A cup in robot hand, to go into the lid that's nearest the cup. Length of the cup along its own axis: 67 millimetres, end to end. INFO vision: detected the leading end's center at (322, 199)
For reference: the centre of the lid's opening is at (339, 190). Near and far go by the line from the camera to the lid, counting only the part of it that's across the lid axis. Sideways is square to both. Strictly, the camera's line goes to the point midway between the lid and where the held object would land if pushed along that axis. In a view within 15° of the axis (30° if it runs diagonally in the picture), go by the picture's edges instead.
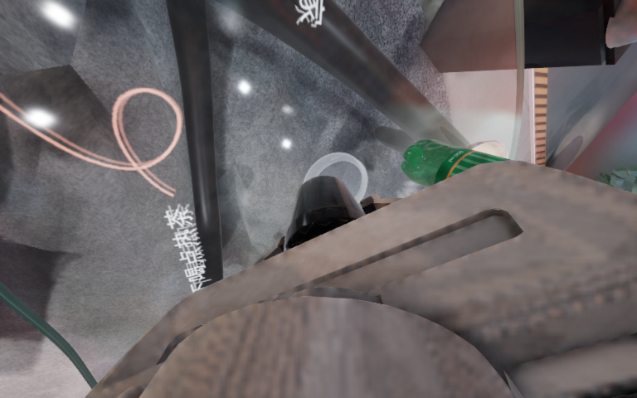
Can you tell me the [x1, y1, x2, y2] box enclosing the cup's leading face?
[295, 174, 349, 220]

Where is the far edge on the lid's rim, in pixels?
(354, 205)

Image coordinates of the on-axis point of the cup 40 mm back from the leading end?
(328, 227)

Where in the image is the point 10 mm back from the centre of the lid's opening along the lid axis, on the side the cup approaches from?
(344, 194)

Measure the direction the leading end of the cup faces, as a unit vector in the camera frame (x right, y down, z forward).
[-0.08, -0.55, 0.83]

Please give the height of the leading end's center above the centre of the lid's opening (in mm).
8.8 mm

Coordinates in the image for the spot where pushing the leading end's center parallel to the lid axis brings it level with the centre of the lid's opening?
(319, 195)

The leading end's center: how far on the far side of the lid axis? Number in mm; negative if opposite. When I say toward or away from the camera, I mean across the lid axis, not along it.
-13.2

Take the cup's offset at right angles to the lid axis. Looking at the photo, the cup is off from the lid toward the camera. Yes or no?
Yes

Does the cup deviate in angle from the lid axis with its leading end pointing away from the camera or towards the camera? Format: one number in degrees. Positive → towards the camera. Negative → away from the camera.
-9

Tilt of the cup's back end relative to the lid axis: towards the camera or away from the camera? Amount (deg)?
Towards, 9°

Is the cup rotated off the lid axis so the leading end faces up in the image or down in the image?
Up

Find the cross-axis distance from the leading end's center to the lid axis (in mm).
21.7 mm
